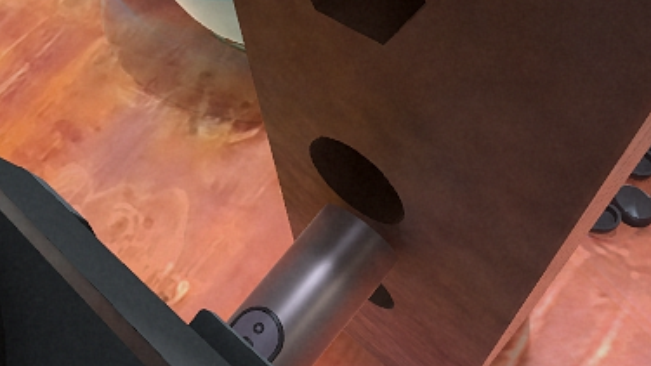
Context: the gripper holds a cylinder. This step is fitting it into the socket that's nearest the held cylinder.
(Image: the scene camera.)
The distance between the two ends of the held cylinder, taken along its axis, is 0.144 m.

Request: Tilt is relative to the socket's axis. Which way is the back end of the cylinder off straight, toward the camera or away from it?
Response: Away from the camera, by 6°.
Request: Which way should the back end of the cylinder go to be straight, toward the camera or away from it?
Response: Toward the camera, by 6°.
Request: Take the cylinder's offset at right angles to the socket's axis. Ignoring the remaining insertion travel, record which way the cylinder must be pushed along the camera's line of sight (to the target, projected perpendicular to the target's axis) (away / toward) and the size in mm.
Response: Toward, 12.5 mm
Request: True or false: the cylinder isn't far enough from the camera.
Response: False
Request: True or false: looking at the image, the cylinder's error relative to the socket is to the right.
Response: True
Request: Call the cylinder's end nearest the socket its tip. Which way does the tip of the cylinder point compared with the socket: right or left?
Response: Left
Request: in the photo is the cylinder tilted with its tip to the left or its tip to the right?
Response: left
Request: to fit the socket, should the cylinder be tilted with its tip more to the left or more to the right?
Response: right
